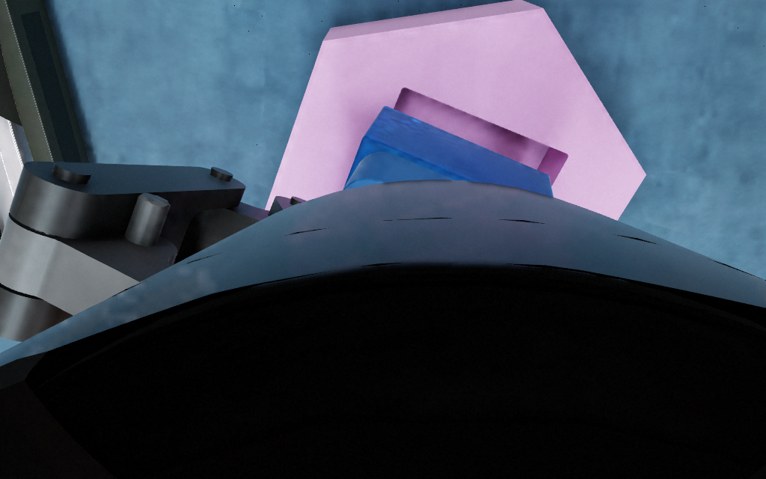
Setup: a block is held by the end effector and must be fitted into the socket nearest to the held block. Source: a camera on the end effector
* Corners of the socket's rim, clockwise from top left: (402, 86), (569, 154), (488, 298), (337, 244)
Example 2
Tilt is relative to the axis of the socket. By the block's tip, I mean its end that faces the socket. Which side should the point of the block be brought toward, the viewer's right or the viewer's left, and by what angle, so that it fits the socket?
The viewer's left, 9.9°
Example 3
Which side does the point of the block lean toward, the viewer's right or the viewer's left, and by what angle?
The viewer's right, 9.9°
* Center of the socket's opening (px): (449, 201)
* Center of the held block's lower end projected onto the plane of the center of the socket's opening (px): (429, 202)
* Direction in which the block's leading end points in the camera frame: [0.17, -0.45, 0.88]
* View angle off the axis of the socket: 23.5 deg
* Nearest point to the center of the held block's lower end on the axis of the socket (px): (452, 213)
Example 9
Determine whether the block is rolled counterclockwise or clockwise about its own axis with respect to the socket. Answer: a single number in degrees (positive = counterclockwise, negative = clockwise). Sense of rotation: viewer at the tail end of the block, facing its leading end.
1.2
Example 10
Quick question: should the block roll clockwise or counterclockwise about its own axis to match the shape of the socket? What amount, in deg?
Clockwise, 1.2 deg
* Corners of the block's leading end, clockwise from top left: (383, 104), (550, 175), (474, 310), (328, 249)
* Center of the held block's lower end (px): (432, 215)
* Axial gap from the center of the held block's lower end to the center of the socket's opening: 12 mm
